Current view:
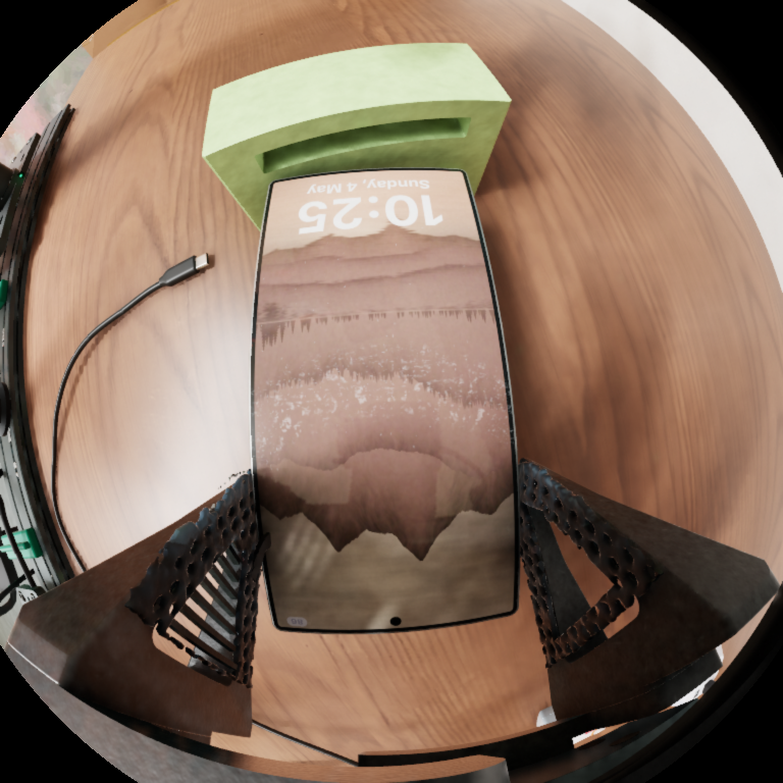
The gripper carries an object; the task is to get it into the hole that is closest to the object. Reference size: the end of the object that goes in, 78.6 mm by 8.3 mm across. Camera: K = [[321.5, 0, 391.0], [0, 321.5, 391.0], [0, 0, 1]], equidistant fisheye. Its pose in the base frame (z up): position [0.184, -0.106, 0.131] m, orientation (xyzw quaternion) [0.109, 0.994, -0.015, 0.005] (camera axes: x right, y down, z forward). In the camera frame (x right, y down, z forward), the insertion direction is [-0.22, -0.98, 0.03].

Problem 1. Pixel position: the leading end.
[369, 174]
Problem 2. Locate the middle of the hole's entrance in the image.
[364, 137]
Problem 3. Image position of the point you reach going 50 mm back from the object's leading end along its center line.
[372, 278]
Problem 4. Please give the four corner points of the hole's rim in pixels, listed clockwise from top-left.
[253, 155], [471, 117], [466, 137], [263, 174]
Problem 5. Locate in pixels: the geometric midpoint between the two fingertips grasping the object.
[386, 484]
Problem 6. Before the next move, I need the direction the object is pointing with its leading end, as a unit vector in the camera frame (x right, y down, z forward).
[-0.05, -0.99, 0.15]
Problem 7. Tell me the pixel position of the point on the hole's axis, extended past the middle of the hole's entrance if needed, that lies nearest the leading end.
[368, 150]
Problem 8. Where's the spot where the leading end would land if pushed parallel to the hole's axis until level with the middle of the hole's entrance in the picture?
[365, 161]
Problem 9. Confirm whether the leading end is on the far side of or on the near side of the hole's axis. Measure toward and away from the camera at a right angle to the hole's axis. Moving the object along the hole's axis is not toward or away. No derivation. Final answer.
far side
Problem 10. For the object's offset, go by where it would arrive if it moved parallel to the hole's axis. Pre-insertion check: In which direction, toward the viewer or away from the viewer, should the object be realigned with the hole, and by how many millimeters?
Toward the viewer, 14.1 mm
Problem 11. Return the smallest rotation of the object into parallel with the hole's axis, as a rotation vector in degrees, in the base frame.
[-7, 0, 9]
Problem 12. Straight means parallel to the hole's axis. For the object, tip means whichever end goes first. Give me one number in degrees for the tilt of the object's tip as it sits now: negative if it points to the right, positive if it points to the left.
-8.6°
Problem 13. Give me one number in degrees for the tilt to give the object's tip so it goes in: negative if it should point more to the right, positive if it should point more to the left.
+8.6°
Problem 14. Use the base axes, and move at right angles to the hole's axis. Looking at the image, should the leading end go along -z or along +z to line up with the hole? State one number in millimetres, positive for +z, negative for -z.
14.2
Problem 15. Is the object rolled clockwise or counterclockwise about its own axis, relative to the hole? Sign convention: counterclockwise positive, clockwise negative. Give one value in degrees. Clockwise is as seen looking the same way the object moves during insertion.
-2.2
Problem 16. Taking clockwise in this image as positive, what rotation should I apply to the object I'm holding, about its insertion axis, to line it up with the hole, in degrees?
-2.2°
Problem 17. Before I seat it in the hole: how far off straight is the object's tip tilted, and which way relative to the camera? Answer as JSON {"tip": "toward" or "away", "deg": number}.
{"tip": "away", "deg": 7.8}
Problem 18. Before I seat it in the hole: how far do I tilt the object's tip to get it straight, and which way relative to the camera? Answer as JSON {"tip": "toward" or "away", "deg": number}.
{"tip": "toward", "deg": 7.8}
